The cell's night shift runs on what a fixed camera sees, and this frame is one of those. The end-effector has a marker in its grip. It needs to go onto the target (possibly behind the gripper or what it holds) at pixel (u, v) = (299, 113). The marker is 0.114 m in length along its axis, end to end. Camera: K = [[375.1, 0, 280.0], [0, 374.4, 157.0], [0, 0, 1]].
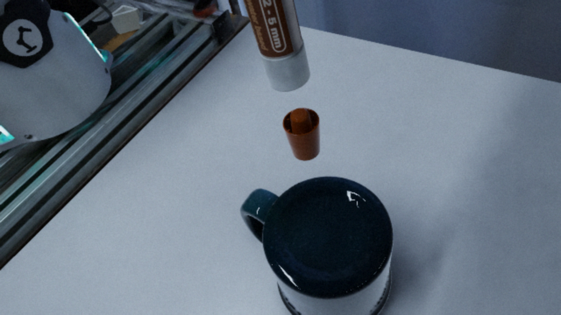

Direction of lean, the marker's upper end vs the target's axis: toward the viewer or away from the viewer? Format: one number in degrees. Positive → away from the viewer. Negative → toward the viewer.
2.6
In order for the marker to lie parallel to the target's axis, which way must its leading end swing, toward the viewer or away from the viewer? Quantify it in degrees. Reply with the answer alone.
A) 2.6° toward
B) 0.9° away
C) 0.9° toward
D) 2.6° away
D
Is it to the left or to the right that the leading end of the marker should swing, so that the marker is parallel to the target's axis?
Left
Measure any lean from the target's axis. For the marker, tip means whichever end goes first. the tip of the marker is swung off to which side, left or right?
right
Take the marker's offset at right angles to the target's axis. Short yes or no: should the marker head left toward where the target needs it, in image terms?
No
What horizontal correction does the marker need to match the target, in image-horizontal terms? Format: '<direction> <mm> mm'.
right 1.3 mm
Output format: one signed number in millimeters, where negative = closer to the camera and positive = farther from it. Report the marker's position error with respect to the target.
-1.1
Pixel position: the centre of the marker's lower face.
[289, 77]
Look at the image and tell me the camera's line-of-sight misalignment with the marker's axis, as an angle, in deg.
52.5
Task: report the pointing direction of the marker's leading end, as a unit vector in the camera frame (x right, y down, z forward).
[0.23, 0.62, 0.75]
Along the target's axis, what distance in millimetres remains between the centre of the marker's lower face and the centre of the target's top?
23.3 mm
